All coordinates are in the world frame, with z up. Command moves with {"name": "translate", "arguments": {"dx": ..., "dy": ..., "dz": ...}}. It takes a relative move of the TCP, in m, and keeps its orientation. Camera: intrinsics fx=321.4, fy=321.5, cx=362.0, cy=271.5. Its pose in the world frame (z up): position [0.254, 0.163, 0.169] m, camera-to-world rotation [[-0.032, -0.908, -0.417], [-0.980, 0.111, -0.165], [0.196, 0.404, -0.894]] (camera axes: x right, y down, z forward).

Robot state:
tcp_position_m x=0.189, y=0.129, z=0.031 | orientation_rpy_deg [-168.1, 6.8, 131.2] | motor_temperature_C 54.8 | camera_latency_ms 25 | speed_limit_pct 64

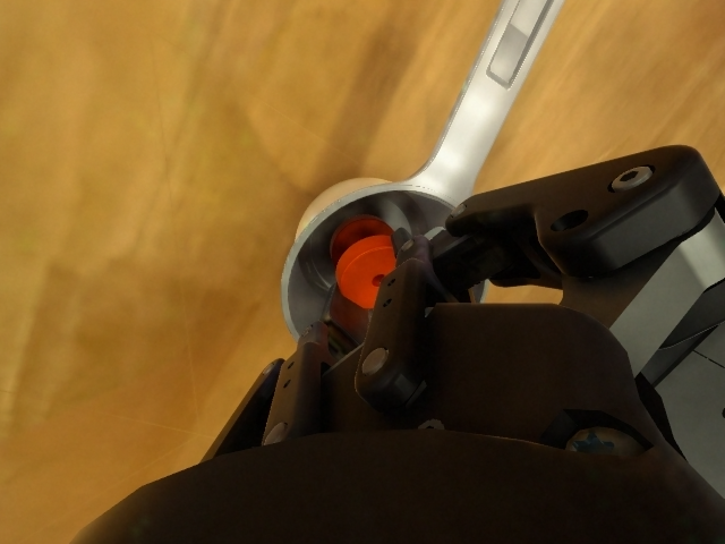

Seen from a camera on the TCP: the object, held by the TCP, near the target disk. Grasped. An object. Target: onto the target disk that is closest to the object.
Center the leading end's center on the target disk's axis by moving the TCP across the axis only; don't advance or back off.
{"name": "translate", "arguments": {"dx": 0.000, "dy": -0.001, "dz": 0.000}}
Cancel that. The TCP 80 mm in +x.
{"name": "translate", "arguments": {"dx": 0.080, "dy": 0.000, "dz": 0.000}}
